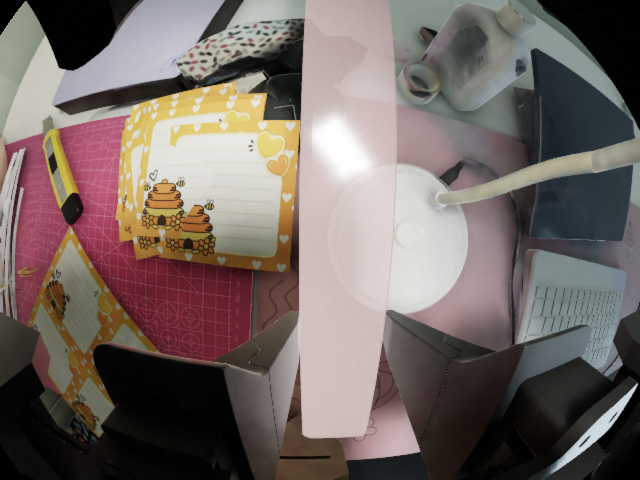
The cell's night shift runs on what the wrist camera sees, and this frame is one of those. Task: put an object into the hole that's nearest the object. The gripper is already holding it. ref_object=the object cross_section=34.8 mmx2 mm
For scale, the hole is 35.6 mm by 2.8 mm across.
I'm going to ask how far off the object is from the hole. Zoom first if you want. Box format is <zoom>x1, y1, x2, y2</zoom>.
<zoom>180, 130, 530, 480</zoom>
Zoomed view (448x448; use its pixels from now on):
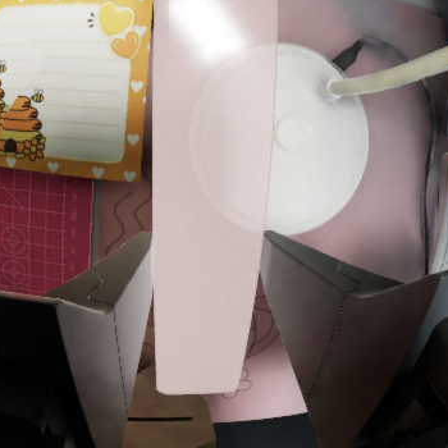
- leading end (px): [197, 392]
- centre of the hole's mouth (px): [156, 419]
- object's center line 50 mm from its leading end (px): [204, 310]
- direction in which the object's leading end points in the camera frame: [-0.02, 0.98, 0.19]
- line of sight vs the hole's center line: 43.0°
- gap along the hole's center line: 26.4 mm
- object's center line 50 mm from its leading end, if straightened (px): [201, 295]
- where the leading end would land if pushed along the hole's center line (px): [195, 429]

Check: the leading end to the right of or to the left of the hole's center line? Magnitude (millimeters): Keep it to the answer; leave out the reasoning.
right, 18.7 mm

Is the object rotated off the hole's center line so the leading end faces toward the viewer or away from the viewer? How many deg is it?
away, 11.8°

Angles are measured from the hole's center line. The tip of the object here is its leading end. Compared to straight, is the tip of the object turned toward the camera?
No

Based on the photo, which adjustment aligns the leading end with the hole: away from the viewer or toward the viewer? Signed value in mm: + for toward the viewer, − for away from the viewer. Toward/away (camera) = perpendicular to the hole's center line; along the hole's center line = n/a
-6.8
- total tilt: 11.8°
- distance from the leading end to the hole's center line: 19.9 mm
